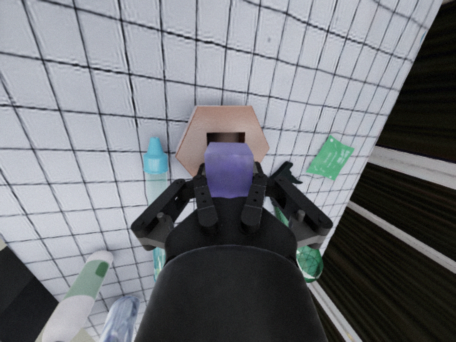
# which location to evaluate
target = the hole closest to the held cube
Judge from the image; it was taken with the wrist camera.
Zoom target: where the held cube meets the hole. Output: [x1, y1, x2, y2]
[190, 110, 290, 210]
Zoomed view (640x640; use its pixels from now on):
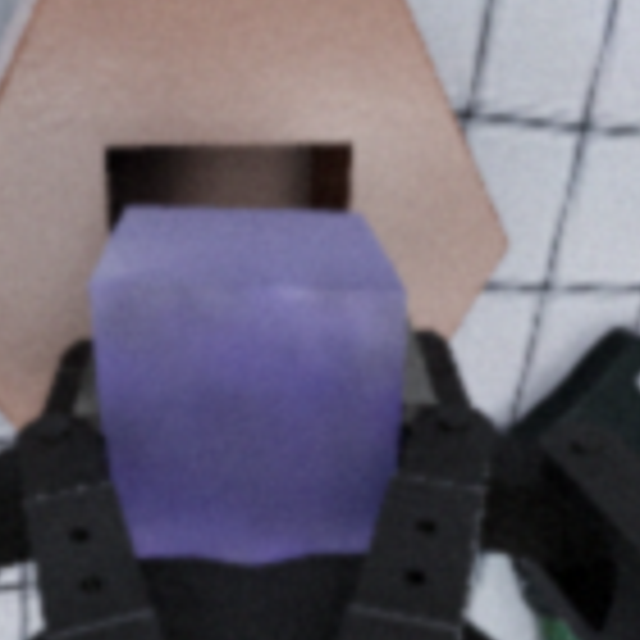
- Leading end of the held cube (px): (245, 324)
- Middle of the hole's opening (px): (233, 271)
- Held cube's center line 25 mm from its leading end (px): (243, 368)
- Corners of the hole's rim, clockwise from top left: (101, 148), (353, 133), (342, 374), (119, 402)
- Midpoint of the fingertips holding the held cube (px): (255, 362)
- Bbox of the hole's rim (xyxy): [101, 133, 353, 402]
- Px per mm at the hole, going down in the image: 4.3
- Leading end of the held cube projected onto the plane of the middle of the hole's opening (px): (229, 304)

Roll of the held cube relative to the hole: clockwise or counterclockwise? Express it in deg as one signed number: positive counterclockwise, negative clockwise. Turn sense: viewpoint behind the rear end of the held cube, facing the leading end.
0

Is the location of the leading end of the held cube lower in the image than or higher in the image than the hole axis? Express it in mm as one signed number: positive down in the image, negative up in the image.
8

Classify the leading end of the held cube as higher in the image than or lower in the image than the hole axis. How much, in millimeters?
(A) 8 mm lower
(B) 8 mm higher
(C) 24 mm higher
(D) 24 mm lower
A

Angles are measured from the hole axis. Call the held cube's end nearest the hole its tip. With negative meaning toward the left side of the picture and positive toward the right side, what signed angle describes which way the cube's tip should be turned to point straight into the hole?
-17°
